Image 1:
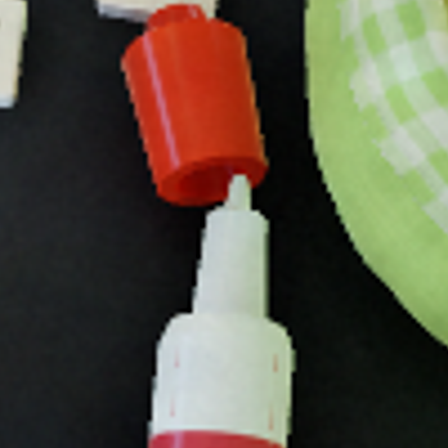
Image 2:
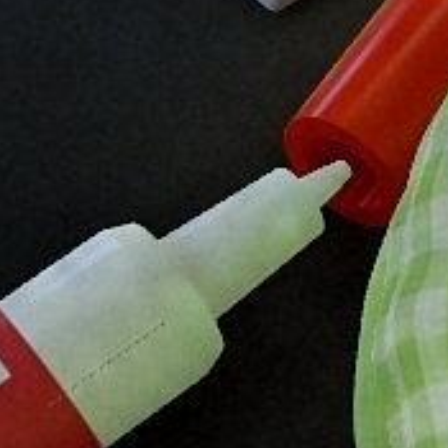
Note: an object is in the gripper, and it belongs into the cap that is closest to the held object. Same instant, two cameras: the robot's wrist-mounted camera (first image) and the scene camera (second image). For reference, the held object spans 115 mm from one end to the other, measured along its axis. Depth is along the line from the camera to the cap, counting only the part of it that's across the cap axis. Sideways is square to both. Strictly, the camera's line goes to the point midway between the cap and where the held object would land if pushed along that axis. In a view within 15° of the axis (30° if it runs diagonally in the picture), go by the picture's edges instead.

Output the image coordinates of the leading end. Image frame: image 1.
(240, 176)
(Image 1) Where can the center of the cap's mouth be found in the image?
(212, 181)
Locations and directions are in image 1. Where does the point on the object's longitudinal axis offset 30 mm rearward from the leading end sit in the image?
(223, 385)
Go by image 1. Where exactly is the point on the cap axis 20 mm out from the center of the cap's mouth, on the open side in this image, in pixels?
(241, 309)
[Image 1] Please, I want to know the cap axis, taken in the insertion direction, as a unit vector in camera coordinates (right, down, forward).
[-0.19, -0.93, 0.33]
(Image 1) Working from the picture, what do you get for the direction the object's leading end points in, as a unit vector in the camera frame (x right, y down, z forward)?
[0.09, -0.95, 0.29]
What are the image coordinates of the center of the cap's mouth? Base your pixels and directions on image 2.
(341, 174)
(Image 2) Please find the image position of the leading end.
(347, 167)
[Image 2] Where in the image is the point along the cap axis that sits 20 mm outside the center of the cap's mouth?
(232, 300)
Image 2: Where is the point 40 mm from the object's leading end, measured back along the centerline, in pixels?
(33, 389)
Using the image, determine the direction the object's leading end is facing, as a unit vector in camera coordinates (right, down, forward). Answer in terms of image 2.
[0.79, -0.59, 0.18]
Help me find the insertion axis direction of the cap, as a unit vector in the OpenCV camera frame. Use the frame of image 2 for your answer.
[0.59, -0.74, 0.33]
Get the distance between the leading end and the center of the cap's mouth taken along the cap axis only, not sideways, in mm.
3.0 mm
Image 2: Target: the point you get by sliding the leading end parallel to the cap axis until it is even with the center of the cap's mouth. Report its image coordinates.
(363, 148)
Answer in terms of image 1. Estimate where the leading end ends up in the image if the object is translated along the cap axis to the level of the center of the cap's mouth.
(235, 158)
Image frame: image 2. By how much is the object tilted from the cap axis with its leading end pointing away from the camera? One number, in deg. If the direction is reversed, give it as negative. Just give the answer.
-10
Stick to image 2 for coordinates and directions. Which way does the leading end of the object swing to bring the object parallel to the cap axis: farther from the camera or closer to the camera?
Farther
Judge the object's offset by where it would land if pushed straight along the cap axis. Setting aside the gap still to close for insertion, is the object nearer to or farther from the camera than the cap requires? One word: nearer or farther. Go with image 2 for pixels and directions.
nearer
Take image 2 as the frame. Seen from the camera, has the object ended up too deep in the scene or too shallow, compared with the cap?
Too shallow
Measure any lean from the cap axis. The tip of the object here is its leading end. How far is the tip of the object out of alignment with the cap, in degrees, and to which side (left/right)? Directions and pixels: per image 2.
13 degrees, right
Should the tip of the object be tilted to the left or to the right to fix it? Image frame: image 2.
The tip should be tilted to the left.
